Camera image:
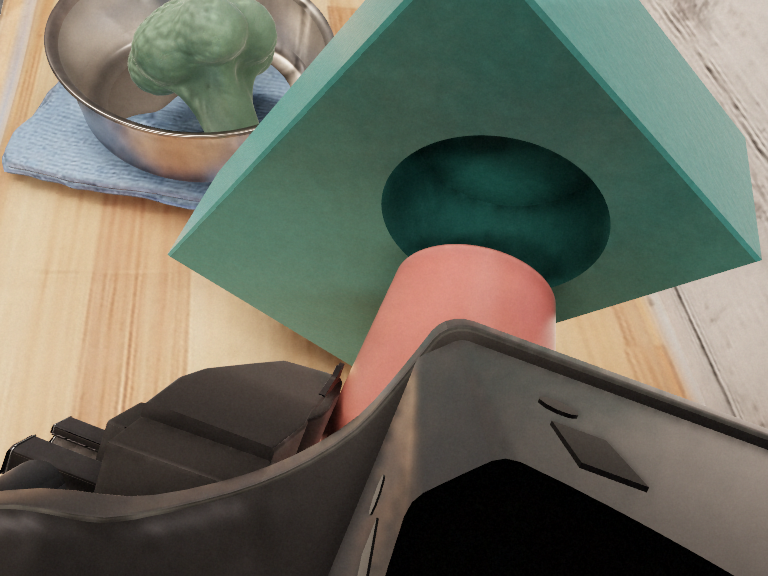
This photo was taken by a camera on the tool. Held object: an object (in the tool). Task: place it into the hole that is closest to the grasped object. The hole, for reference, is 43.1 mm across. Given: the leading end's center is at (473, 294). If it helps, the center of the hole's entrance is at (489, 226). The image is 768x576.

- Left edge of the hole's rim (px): (381, 205)
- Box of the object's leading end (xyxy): [395, 241, 556, 337]
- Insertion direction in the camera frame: [0.26, -0.80, 0.54]
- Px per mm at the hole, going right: 5.3
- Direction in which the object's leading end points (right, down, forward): [0.27, -0.80, 0.54]
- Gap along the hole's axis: 7.4 mm
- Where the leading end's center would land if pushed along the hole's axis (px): (479, 266)
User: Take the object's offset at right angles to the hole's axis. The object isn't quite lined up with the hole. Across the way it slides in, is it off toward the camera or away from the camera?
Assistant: away
